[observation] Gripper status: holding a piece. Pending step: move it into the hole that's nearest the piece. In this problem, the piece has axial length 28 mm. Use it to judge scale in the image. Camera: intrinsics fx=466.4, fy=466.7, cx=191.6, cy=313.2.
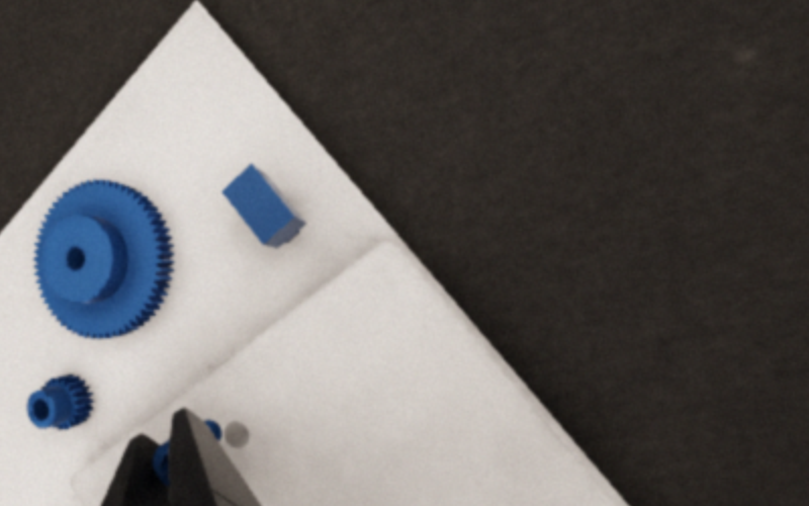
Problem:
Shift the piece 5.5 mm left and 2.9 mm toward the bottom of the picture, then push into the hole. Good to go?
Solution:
No. That move goes the wrong way. Tilt the piece's rear end 3 degrees left and 3 degrees toward the top of the picture, pivoting on its leading end. Shift the piece 5.5 mm right and 2.9 mm toward the bottom of the picture. Then guide it straight in.
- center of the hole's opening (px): [236, 435]
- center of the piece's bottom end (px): [210, 431]
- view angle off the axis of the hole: 27 degrees
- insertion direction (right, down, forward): [0.44, -0.05, 0.90]
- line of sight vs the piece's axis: 28 degrees
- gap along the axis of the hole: 9.1 mm
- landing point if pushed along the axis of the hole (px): [221, 424]
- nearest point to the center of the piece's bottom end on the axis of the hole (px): [226, 443]
